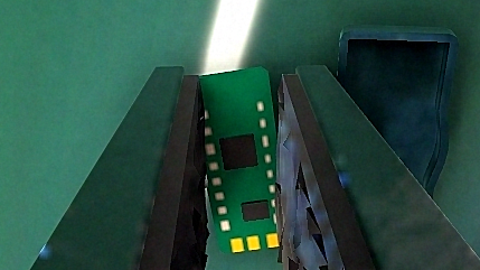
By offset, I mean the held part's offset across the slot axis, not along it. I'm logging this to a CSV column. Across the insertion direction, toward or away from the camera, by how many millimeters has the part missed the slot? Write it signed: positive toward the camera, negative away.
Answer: -3.9

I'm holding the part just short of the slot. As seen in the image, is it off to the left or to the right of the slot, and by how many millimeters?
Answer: To the left, 19.9 mm

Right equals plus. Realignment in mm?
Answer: 19.9 mm

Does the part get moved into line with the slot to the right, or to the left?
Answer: right

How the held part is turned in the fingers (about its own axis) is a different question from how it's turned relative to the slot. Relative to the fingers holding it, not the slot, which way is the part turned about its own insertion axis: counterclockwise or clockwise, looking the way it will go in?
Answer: Counterclockwise

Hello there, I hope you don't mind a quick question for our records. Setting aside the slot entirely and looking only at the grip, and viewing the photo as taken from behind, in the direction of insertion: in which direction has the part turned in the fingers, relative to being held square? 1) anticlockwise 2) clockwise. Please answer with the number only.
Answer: 1

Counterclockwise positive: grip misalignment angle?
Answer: +8°

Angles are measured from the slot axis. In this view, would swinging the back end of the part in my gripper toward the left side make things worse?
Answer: No
